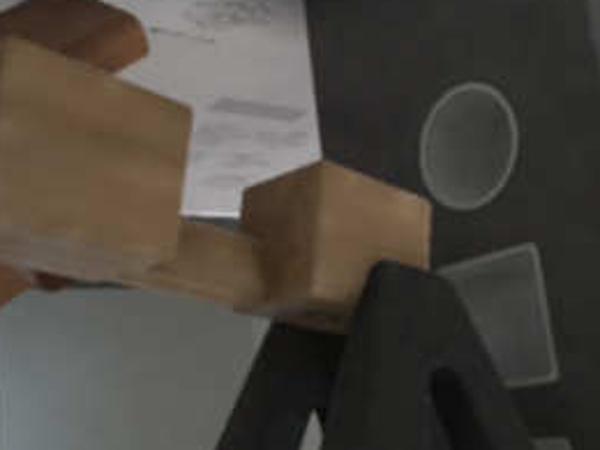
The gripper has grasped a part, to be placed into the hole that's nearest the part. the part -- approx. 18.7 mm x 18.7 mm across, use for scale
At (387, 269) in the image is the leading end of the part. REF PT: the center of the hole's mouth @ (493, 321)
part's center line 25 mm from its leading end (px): (252, 229)
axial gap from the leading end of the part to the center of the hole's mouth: 27 mm
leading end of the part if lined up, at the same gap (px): (382, 325)
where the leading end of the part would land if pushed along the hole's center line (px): (496, 272)
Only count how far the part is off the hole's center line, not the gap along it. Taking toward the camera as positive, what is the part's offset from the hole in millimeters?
1 mm
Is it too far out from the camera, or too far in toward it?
Too far in toward the camera, 1 mm.
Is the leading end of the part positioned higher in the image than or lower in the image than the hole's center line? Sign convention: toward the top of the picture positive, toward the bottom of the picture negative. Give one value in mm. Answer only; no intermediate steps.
+9
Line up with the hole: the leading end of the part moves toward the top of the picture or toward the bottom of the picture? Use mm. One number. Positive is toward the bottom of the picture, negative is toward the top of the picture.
+9
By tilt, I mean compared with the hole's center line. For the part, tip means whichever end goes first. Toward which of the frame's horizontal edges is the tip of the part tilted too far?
Toward the bottom edge
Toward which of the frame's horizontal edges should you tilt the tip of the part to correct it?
Toward the top edge
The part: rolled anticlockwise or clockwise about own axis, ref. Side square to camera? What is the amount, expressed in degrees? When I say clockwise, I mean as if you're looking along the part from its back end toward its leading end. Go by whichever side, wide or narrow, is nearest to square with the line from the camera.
20° anticlockwise
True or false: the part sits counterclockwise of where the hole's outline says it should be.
False.
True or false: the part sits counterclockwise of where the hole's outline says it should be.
False.
